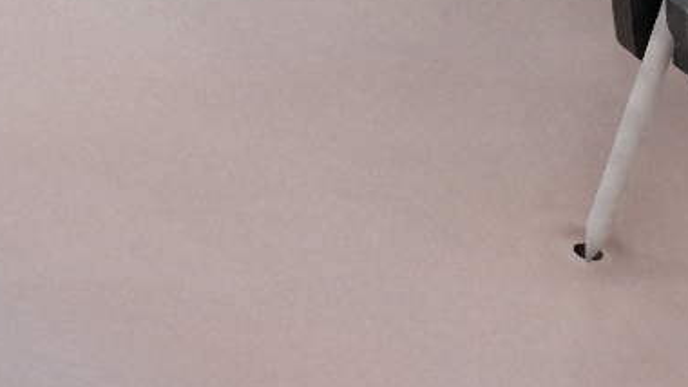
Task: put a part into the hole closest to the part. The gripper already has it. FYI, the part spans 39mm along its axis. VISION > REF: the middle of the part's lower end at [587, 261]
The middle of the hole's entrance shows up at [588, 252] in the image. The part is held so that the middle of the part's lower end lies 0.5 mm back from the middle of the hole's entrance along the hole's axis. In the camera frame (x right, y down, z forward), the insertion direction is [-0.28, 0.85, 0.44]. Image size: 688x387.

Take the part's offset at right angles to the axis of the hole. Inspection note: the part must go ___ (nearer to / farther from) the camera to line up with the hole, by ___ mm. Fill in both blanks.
Farther from, 2.3 mm
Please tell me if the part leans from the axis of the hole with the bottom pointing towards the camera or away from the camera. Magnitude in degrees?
0.7° away
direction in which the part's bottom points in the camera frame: [-0.29, 0.85, 0.45]
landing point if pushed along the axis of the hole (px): [586, 266]
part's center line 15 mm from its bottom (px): [642, 101]
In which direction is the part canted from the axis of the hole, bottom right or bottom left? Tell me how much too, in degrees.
0.5° left
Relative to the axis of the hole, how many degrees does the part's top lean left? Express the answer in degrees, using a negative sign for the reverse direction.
-0.5
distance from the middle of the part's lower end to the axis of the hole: 2.3 mm
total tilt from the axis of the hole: 0.8°
